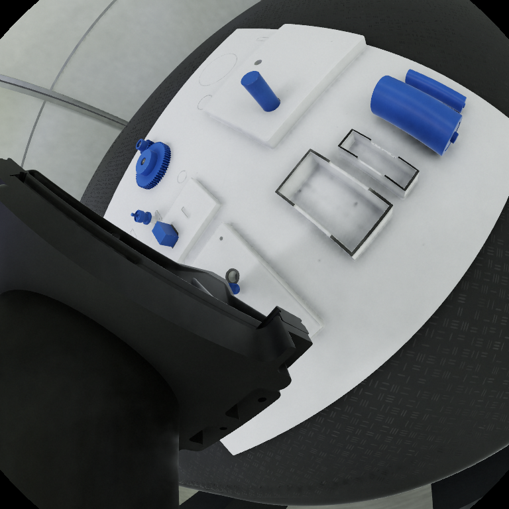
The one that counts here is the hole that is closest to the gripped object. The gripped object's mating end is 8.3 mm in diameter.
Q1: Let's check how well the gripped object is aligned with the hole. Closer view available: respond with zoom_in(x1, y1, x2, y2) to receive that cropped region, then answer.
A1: zoom_in(200, 230, 300, 330)
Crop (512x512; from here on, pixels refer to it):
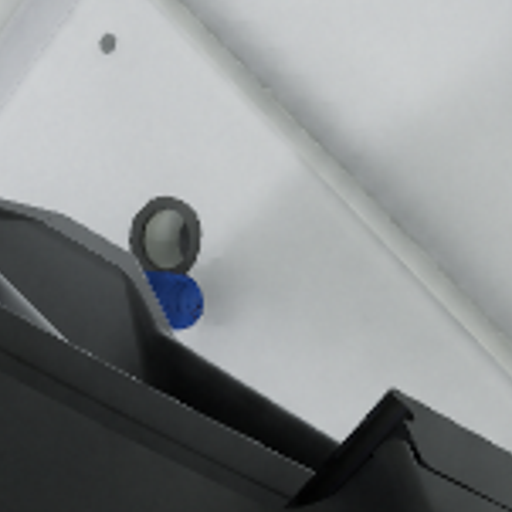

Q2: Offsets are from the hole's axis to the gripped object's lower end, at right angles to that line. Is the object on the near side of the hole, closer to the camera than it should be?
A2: Yes

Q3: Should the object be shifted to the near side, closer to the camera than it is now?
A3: No
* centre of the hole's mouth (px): (164, 239)
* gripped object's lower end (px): (179, 302)
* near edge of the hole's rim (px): (190, 238)
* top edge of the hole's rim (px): (164, 208)
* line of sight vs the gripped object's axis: 33.2°
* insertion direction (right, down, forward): [0.49, 0.10, 0.87]
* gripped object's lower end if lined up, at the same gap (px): (152, 238)
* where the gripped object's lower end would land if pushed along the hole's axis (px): (191, 301)
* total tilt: 2.9°
